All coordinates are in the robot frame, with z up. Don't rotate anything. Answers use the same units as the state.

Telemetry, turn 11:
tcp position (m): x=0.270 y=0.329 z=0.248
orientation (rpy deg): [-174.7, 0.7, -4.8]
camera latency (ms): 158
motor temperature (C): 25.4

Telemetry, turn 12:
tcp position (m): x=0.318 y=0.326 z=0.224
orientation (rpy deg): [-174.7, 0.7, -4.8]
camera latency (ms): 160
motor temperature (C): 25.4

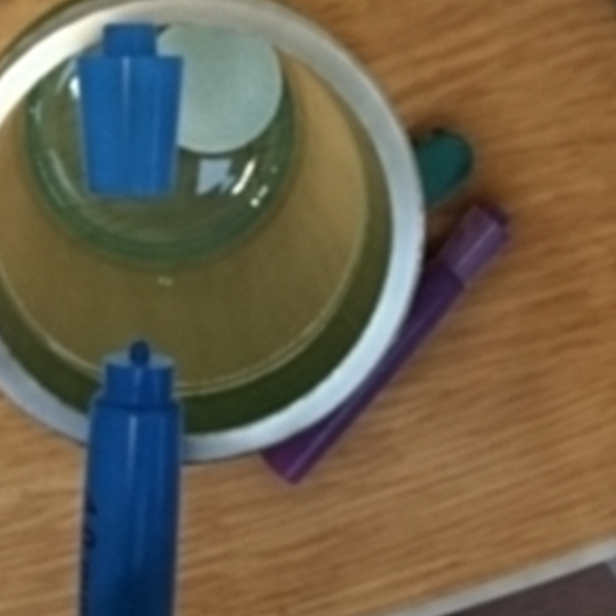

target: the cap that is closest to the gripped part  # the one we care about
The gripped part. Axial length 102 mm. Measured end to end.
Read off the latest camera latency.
160 ms
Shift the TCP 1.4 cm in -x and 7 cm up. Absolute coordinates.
x=0.304 y=0.326 z=0.294
